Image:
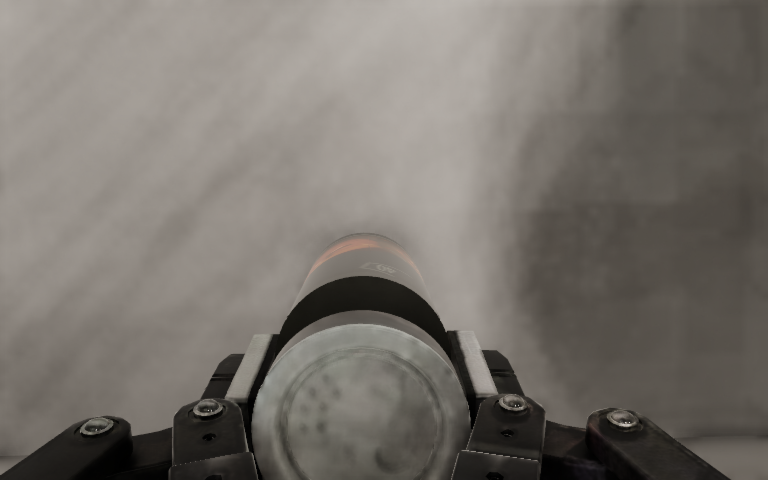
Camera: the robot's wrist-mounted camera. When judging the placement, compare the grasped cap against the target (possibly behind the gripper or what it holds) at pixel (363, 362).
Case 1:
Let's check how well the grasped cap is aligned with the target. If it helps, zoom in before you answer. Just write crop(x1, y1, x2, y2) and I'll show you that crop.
crop(190, 90, 580, 480)
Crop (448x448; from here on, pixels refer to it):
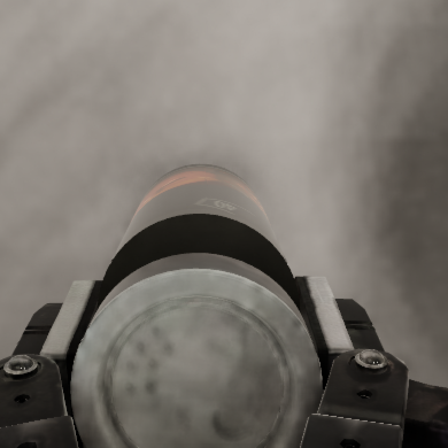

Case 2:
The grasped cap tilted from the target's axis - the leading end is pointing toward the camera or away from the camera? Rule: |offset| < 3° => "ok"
ok

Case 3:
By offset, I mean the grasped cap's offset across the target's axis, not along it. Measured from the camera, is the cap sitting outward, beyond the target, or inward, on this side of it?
Outward

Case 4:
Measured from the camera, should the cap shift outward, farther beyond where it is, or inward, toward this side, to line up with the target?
Inward
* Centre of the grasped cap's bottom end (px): [198, 365]
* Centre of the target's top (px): [199, 313]
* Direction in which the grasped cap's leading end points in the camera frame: [-0.01, -0.12, 0.99]
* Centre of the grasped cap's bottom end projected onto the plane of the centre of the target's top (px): [199, 329]
